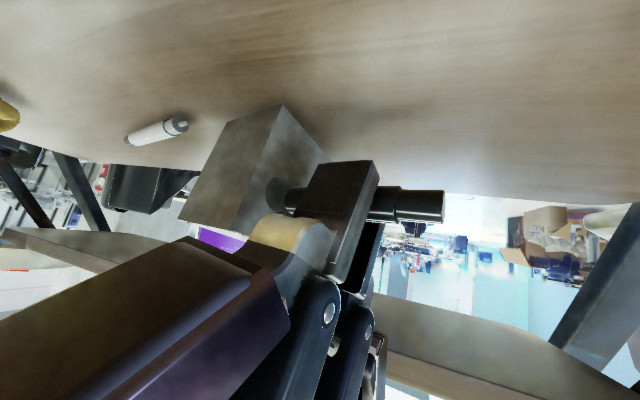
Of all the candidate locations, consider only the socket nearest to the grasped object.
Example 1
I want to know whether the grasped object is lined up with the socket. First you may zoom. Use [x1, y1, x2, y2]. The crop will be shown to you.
[230, 150, 330, 250]
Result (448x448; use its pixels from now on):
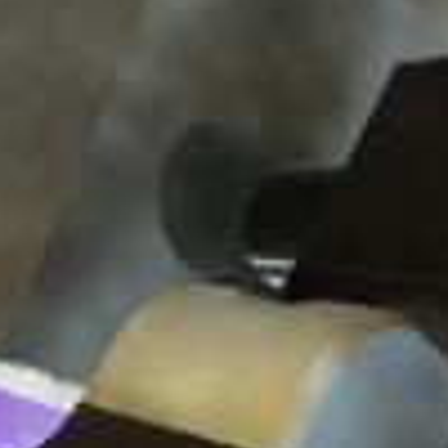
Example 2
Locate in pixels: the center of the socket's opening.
(221, 197)
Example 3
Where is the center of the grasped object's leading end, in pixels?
(286, 226)
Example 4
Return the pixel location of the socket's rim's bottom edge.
(218, 277)
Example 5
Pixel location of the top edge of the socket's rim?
(223, 118)
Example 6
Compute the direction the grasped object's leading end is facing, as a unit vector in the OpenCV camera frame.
[-0.81, -0.03, 0.59]
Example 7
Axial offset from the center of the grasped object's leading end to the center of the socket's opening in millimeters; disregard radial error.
10 mm
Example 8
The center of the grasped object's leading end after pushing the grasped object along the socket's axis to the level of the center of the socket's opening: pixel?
(213, 222)
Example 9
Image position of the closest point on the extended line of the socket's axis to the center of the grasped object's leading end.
(293, 199)
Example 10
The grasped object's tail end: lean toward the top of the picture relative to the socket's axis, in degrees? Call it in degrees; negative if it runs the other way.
+0.1
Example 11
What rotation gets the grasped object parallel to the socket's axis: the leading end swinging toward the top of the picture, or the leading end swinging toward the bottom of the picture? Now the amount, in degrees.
Up, 0.1°
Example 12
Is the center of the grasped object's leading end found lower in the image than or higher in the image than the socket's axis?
Lower
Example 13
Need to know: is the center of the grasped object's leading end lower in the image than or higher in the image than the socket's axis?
Lower
